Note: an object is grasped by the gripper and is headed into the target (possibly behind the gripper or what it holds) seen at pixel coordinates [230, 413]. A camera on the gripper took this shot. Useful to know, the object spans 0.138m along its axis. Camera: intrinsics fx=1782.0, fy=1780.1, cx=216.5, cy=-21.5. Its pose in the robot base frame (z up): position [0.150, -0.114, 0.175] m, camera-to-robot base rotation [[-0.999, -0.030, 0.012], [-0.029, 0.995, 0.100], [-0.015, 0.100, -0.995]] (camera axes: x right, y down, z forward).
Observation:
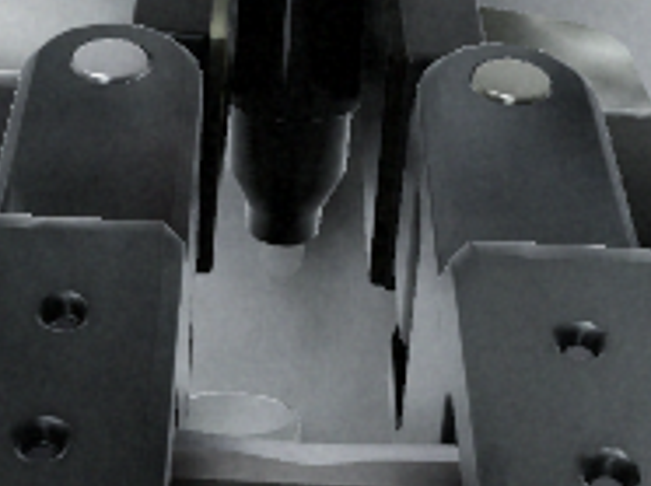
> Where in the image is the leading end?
[278, 281]
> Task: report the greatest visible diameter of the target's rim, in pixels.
120
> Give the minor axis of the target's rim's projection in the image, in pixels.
41
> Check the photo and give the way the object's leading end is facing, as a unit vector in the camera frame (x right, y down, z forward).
[-0.04, 0.92, 0.40]
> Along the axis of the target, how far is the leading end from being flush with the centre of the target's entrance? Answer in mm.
13 mm
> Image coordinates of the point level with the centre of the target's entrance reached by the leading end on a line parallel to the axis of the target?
[274, 415]
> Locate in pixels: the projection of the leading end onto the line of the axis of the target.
[234, 279]
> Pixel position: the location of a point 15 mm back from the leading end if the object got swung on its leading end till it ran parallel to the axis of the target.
[284, 126]
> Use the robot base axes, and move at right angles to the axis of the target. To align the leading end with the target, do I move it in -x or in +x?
+x
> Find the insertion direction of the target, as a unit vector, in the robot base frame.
[0.00, 1.00, 0.00]
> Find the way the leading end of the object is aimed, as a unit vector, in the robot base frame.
[0.02, 0.95, -0.31]
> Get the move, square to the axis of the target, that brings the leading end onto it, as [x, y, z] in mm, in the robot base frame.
[4.2, 0.0, -0.1]
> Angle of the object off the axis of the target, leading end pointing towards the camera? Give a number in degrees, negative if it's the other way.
-18
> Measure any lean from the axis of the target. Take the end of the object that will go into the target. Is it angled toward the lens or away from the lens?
Away from the lens
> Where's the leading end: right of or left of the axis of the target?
Right
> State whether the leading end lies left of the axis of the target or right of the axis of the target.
Right
